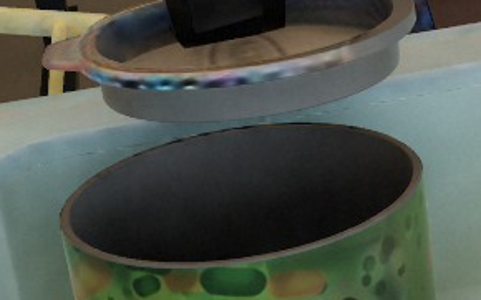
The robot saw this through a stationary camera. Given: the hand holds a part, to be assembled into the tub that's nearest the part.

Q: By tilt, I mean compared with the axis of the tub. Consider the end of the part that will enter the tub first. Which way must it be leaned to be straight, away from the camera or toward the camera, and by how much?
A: Away from the camera, 2.0°

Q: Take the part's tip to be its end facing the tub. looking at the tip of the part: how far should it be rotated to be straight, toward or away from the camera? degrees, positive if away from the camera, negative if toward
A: +2.0°

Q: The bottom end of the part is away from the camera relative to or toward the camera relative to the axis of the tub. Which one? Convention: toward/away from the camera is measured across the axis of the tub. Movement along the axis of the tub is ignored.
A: Away

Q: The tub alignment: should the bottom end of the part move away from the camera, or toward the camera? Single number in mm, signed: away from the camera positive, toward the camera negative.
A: -26.5

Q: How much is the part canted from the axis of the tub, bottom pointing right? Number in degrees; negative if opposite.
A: -0.9

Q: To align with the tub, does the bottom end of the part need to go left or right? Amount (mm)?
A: Left, 4.4 mm
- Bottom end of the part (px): x=247, y=73
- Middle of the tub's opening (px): x=240, y=186
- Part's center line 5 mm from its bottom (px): x=243, y=47
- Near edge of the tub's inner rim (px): x=250, y=256
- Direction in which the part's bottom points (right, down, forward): [0.12, 0.93, 0.34]

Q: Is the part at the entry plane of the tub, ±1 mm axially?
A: No
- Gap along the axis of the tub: 11.4 mm
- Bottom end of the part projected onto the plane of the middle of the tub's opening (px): x=256, y=131
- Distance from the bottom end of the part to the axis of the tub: 26.8 mm
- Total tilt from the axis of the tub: 2.2°
